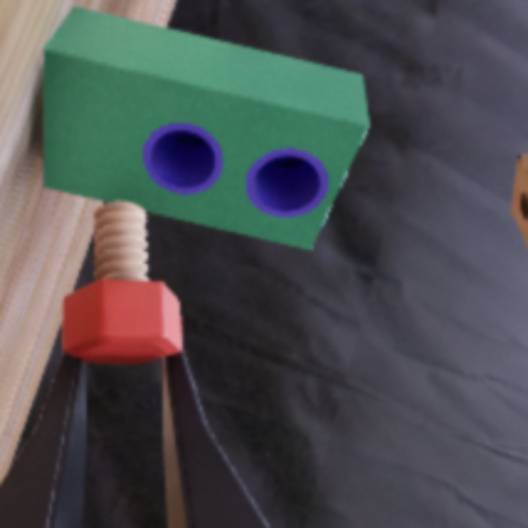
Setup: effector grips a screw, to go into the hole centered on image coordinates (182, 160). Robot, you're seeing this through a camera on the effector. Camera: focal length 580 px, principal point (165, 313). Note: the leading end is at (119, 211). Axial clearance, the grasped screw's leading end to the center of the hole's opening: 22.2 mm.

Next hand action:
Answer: Tilt the screw's tail end 18° left and 22° to the near side, pivoting on its leading end. Move the screw 10.9 mm right and 4.1 mm to the near side. Then slide it straight in.
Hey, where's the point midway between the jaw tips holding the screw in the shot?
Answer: (128, 347)
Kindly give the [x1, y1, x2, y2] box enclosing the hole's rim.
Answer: [150, 130, 215, 187]
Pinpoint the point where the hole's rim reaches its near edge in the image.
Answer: (192, 132)
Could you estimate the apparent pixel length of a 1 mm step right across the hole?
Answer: 3.9
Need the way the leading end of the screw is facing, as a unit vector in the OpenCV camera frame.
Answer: [-0.05, -0.95, 0.31]
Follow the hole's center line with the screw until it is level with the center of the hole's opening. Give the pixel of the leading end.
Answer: (138, 159)
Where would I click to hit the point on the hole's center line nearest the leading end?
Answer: (168, 212)
